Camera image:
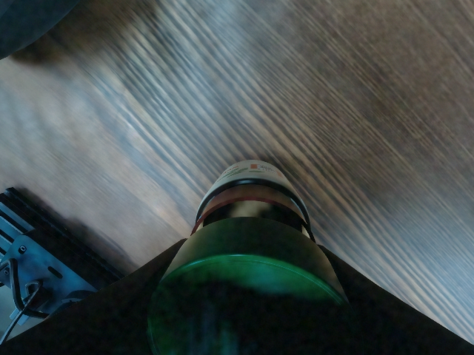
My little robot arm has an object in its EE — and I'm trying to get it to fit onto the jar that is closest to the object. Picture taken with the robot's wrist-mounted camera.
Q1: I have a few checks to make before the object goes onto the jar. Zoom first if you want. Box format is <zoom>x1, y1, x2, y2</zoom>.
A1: <zoom>110, 65, 400, 355</zoom>
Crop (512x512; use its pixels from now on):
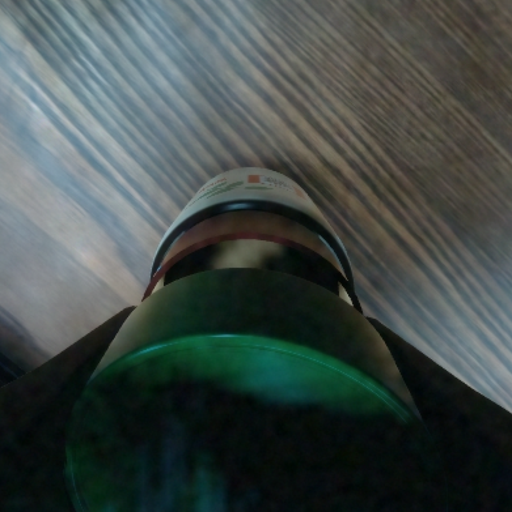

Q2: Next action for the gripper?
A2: Shift the object 0.0074 m toward the camera. Then guide it straight on.

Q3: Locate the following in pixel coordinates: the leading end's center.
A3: [247, 398]

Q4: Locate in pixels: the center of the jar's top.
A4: [248, 339]

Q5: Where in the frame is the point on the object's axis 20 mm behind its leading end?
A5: [241, 495]

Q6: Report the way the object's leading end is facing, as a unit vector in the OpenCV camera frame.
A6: [0.12, -0.26, 0.96]

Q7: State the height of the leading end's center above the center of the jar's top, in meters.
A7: 0.0111 m

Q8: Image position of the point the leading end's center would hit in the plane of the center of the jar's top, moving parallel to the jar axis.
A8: [247, 363]

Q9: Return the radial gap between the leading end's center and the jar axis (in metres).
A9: 0.0074 m
